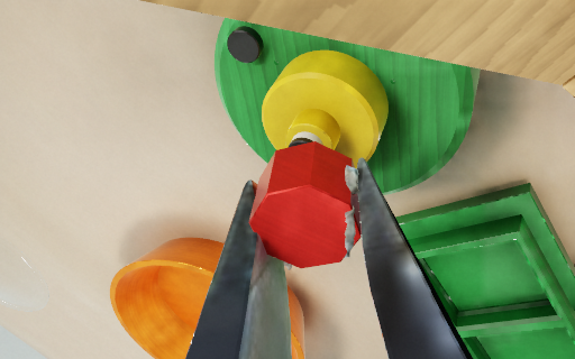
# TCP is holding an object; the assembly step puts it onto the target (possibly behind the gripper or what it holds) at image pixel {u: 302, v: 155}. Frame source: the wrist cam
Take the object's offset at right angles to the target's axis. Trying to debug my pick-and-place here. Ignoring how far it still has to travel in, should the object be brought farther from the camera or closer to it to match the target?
Farther
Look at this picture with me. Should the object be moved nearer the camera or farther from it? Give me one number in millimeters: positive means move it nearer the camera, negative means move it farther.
-5.0 mm
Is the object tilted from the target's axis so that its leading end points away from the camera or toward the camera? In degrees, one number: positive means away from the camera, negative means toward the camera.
8
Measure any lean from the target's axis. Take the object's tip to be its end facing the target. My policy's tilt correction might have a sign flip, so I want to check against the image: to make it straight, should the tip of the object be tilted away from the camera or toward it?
The tip should be tilted toward the camera.
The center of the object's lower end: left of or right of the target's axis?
right
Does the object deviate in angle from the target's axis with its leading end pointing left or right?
left
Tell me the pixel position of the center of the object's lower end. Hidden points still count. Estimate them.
[310, 182]
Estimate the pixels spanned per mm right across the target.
4.3
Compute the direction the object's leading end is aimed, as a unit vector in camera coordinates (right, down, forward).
[0.11, -0.61, 0.79]
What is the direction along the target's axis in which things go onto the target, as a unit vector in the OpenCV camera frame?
[0.33, -0.62, 0.71]
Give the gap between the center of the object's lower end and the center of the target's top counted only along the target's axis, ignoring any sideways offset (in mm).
12.1
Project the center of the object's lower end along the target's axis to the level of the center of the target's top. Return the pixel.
[327, 149]
